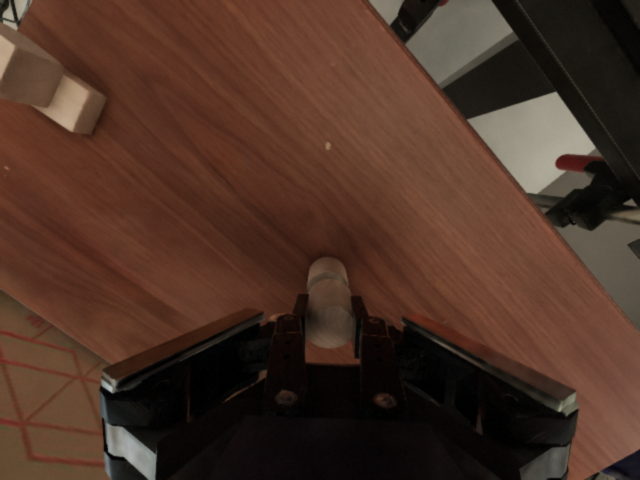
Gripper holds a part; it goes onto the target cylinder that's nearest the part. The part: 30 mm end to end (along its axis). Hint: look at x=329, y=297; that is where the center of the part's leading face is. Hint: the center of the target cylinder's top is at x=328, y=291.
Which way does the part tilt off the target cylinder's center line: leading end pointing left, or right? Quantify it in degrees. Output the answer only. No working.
right, 1°
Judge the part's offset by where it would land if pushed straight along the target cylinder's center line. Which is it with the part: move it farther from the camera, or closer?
Move it closer to the camera, 2.4 mm.
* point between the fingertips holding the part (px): x=329, y=309
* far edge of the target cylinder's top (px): x=328, y=310
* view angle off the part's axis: 32°
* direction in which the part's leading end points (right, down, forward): [0.03, -0.34, 0.94]
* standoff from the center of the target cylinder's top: 4.3 mm
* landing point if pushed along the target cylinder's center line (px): x=329, y=294
